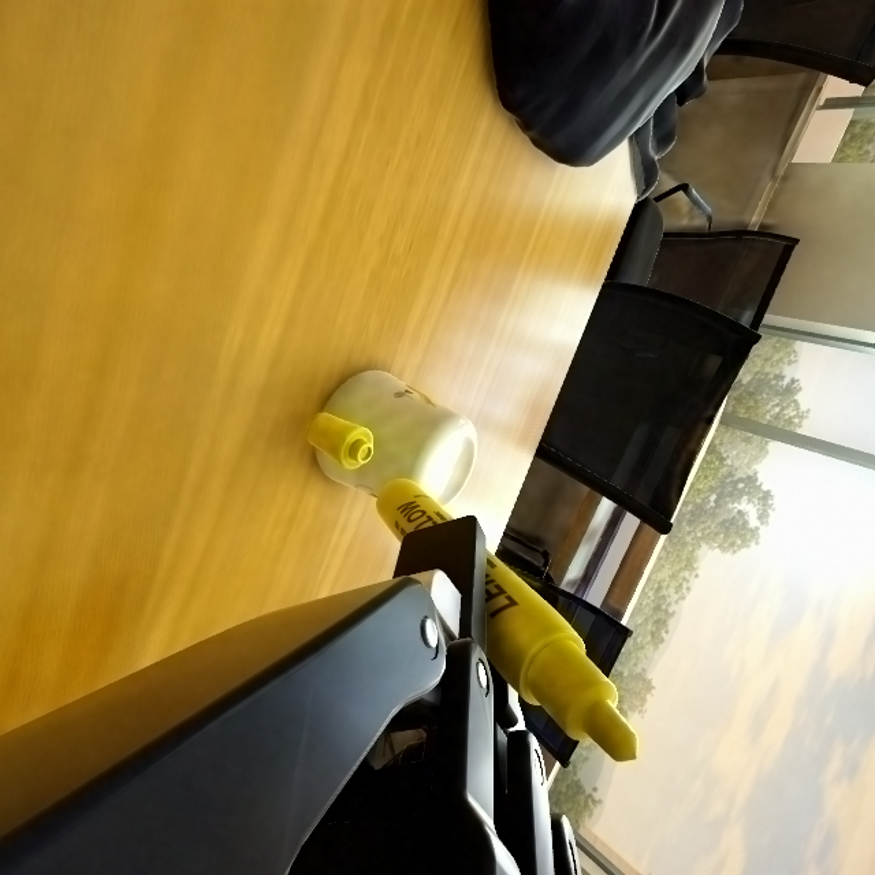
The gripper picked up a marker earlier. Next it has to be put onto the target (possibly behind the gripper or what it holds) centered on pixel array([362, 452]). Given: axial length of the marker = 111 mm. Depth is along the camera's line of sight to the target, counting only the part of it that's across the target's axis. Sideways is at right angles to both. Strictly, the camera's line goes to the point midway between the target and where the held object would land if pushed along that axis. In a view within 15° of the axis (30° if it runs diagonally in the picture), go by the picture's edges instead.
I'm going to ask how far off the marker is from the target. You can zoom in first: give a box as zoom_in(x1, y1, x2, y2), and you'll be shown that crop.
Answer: zoom_in(310, 390, 490, 570)
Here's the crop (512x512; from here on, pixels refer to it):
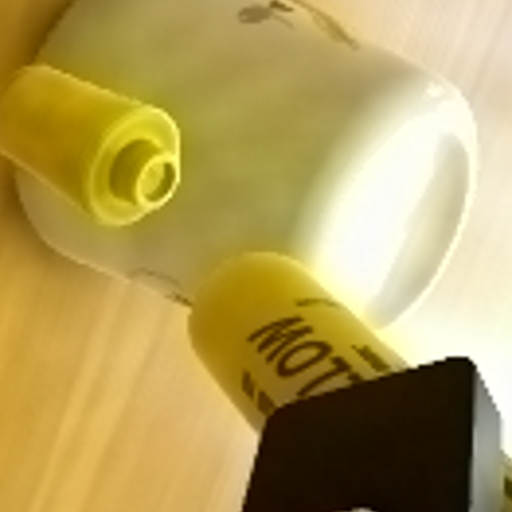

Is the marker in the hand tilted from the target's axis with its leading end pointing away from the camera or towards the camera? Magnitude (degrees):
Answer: Away, 30 degrees

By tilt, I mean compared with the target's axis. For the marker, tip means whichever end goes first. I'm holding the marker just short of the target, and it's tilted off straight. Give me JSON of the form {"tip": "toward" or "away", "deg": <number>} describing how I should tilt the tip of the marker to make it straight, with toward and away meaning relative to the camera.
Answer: {"tip": "toward", "deg": 30}
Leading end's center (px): (251, 314)
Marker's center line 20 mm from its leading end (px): (306, 372)
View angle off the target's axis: 50 degrees
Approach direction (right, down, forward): [-0.77, -0.35, 0.53]
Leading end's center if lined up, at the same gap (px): (277, 246)
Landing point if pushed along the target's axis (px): (126, 239)
